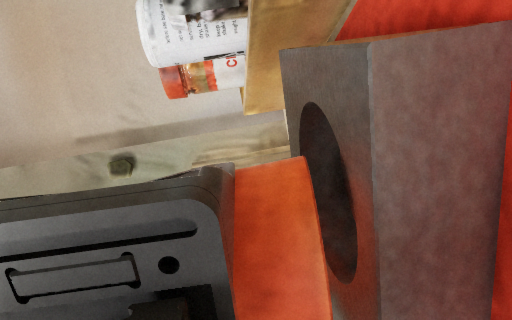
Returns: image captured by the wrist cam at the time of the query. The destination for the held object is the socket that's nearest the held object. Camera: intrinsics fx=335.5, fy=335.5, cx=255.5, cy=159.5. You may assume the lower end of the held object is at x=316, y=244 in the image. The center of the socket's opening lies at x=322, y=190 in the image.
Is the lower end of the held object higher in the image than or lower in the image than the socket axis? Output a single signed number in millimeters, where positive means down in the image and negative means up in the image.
21
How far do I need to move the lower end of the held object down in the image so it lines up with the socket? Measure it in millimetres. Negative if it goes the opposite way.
-21
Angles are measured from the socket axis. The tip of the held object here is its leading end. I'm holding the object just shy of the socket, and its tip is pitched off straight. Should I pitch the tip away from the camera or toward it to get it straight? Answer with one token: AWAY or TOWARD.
AWAY
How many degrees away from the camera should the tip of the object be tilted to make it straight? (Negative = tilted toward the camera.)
8°
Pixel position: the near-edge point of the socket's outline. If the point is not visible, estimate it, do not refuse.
x=348, y=176
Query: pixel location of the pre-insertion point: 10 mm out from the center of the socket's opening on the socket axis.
x=298, y=195
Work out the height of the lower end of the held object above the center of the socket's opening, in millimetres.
6 mm
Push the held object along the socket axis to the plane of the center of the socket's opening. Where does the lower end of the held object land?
x=332, y=241
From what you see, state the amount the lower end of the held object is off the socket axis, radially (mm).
21 mm
